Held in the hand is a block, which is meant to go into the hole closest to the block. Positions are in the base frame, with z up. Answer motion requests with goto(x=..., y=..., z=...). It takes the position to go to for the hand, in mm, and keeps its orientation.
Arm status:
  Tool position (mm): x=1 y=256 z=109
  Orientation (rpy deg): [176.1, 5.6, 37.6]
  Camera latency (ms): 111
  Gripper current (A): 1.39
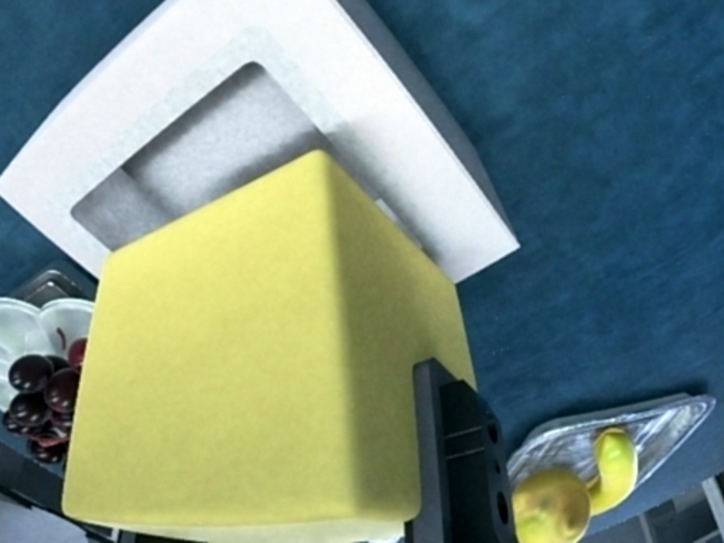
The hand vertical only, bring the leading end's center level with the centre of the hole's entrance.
goto(x=1, y=256, z=99)
